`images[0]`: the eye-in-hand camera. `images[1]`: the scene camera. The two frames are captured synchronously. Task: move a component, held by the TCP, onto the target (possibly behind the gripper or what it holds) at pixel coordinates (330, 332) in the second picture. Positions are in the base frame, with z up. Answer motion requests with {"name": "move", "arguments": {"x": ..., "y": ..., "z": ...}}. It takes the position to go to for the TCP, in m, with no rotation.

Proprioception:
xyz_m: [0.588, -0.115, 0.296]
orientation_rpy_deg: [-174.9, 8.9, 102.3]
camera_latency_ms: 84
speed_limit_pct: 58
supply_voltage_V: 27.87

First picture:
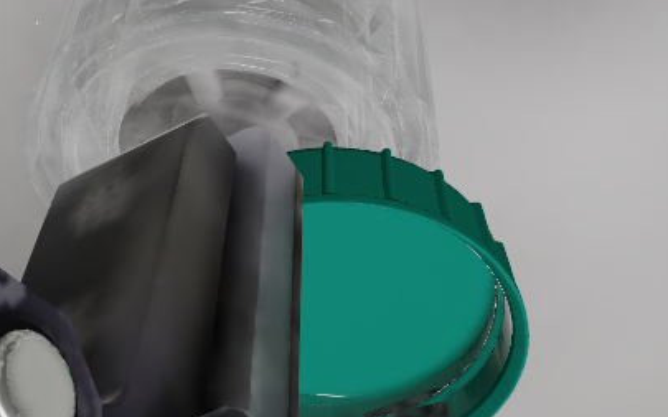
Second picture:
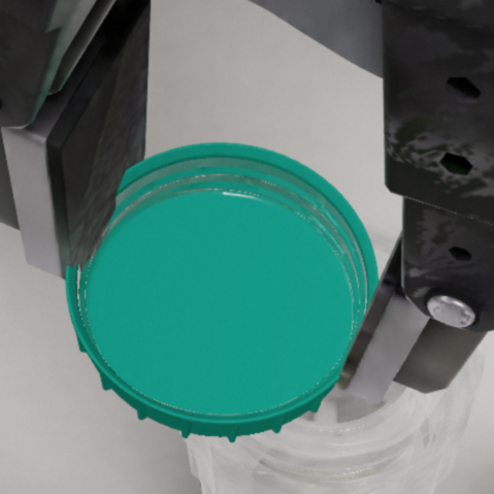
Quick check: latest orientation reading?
[-174.9, 8.9, 102.3]
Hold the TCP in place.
{"name": "move", "arguments": {"x": 0.588, "y": -0.115, "z": 0.296}}
